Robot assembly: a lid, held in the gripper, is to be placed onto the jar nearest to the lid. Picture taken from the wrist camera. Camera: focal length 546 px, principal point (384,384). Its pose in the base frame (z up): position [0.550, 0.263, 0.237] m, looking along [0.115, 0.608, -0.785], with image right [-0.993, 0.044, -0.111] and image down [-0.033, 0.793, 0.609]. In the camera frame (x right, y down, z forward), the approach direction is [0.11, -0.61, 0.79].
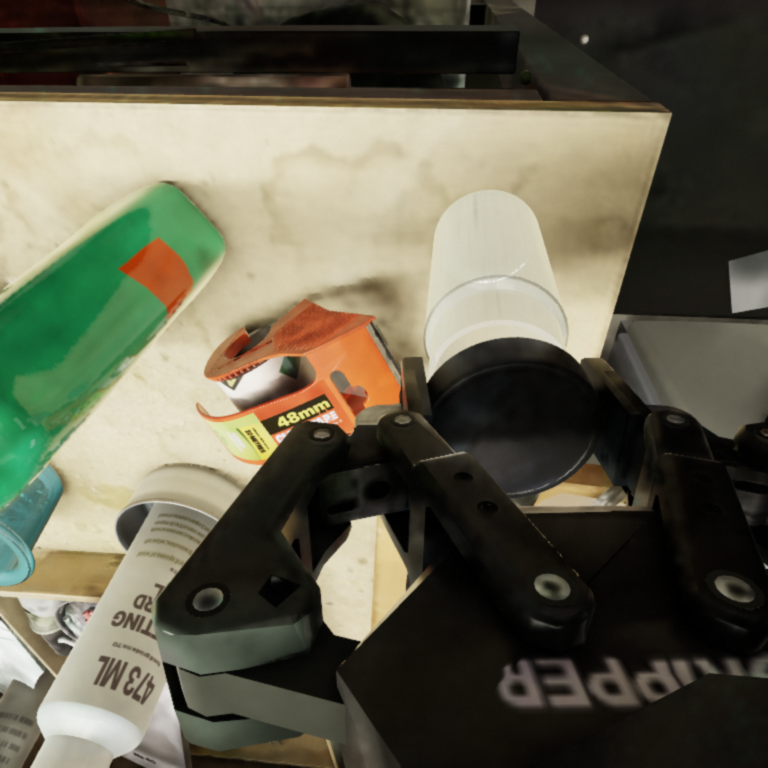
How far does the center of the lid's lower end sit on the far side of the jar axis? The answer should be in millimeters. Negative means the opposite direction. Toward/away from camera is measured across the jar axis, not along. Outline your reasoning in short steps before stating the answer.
Leading end at (504,410), jar at (498,379)
Gap along the axis ≈ 3.2 mm
Pushed straight on, it lands at (503,403)
Its miss has a component of 24.4 px farther from the camera
Scale that way ≈ 2.63 px/mm
Offset = 24.4 / 2.63 = 9.3 mm
Answer: 9.3
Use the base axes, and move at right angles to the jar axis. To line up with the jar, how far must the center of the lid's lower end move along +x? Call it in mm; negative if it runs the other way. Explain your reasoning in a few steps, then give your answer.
Move right ≈ -0.9 mm, along [-0.99, -0.15, 0.00]
Move farther from the camera ≈ -9.3 mm, along [-0.15, 0.99, 0.00]
x: -0.9 × -0.99 + -9.3 × -0.15 = 2.3 mm
Answer: 2.3
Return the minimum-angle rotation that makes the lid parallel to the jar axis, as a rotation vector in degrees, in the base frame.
[-3, 6, 0]
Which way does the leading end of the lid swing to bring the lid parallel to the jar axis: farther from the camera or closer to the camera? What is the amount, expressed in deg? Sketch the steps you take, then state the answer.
Leading end at (504,410)
10 mm back along its center line: (509,432)
If it were straight, that would be at (506,433)
The difference has a component of 0.9 px closer to the camera
At about 2.61 px/mm, that's 0.9 / 2.61 = 0.3 mm
Its back end leans asin(0.3 / 10) = 2° that way, so its leading end points farther from the camera
Answer: closer, 2°
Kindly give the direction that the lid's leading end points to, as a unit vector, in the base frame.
[0.10, 0.05, -0.99]
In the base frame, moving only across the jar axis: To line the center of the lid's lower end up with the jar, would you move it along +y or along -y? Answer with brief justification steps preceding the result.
Move right ≈ -0.9 mm, along [-0.99, -0.15, 0.00]
Move farther from the camera ≈ -9.3 mm, along [-0.15, 0.99, 0.00]
y: -0.9 × -0.15 + -9.3 × 0.99 = -9.1 mm
Answer: -y
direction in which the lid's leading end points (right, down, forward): [0.01, -0.57, 0.82]
